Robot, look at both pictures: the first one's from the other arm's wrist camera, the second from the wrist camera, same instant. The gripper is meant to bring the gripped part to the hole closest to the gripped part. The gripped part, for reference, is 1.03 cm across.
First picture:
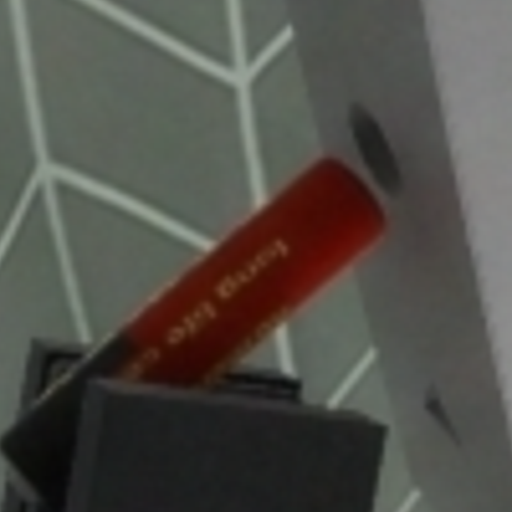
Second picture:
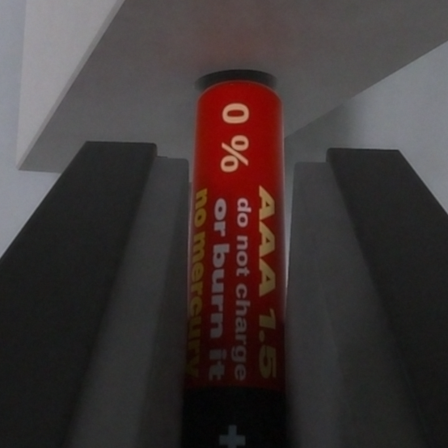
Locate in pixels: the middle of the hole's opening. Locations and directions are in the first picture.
(375, 151)
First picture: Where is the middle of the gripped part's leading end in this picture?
(359, 190)
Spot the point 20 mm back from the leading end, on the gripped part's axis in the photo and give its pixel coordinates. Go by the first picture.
(206, 320)
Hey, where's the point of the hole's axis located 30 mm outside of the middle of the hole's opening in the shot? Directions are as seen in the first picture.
(106, 291)
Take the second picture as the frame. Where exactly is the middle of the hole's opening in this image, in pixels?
(235, 86)
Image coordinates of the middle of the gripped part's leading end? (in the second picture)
(239, 99)
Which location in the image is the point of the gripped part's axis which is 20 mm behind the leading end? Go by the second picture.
(236, 259)
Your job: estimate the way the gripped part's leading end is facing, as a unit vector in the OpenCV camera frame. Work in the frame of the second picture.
[0.03, -0.85, 0.53]
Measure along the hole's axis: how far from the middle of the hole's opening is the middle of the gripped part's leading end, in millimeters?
2.9 mm
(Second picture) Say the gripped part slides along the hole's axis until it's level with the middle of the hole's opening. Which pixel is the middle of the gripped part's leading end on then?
(238, 77)
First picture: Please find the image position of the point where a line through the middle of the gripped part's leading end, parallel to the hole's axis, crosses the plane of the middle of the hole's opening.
(384, 177)
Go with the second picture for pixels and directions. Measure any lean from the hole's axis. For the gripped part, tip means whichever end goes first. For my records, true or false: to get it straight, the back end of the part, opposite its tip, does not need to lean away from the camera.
False
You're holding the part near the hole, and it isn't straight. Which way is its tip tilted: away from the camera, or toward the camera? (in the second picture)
away
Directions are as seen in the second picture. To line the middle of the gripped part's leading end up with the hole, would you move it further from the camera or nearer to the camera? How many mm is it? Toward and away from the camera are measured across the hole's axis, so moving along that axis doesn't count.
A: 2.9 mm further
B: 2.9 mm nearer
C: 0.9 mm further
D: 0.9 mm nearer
A
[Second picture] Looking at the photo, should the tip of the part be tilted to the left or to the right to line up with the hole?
To the left.
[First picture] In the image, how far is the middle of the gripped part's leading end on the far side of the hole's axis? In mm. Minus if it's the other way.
+1.1
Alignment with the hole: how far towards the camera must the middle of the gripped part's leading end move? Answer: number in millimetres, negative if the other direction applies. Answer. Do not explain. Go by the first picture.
+1.1
